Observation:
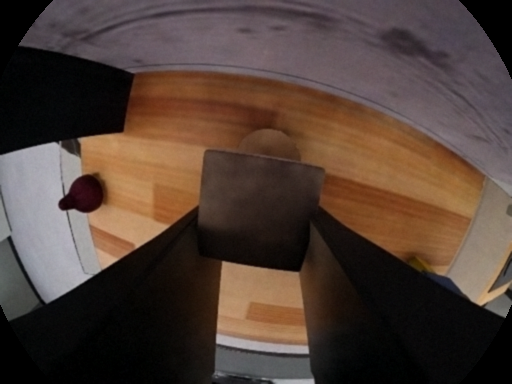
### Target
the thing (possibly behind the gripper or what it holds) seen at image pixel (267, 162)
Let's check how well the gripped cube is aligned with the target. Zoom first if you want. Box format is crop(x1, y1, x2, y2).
crop(160, 110, 370, 320)
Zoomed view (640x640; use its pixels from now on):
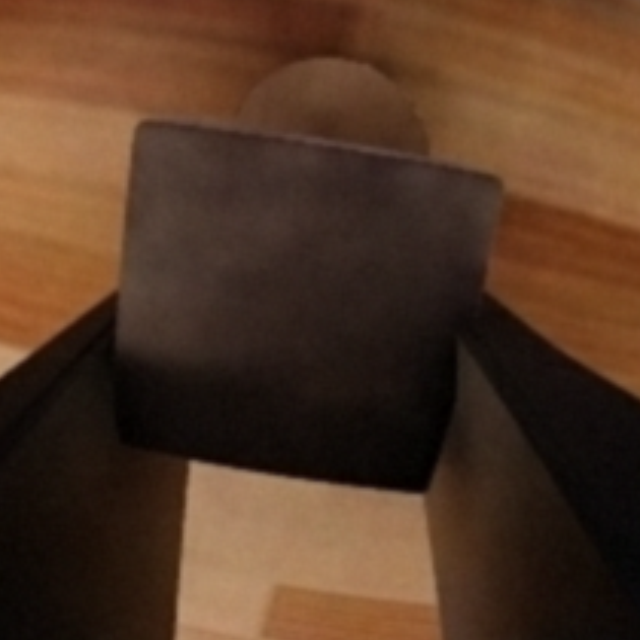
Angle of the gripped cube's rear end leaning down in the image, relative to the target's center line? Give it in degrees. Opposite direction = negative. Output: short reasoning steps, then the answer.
Leading end at (298, 281)
10 mm back along its center line: (293, 315)
If it were straight, that would be at (291, 324)
The difference has a component of 8.7 px up in the image
At about 11.01 px/mm, that's 8.7 / 11.01 = 0.8 mm
Its rear end leans asin(0.8 / 10) = 5° that way, so its leading end points down in the image
Answer: -5
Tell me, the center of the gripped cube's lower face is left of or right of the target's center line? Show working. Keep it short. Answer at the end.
Leading end at (298, 281), target at (327, 160)
Gap along the axis ≈ 26.8 mm
Pushed straight on, it lands at (310, 215)
Its miss has a component of 17.0 px left
Scale that way ≈ 7.13 px/mm
Offset = 17.0 / 7.13 = 2.4 mm
Answer: left
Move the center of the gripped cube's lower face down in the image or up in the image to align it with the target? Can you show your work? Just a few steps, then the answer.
Leading end at (298, 281), target at (327, 160)
Gap along the axis ≈ 26.8 mm
Pushed straight on, it lands at (310, 215)
Its miss has a component of 55.2 px down in the image
Scale that way ≈ 6.97 px/mm
Offset = 55.2 / 6.97 = 7.9 mm
Answer: up
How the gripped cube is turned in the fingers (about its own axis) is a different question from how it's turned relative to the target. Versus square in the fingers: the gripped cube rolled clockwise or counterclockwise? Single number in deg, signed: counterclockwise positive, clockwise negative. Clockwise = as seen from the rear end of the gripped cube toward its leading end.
-13
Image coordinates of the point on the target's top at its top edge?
(328, 56)
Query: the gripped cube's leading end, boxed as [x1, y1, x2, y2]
[147, 116, 468, 426]
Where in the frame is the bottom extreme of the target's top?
(326, 259)
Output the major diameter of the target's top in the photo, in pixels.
205 px
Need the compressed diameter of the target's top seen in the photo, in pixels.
199 px
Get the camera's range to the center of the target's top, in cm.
8.2 cm
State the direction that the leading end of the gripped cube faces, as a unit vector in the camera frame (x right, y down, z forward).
[0.05, -0.23, 0.97]
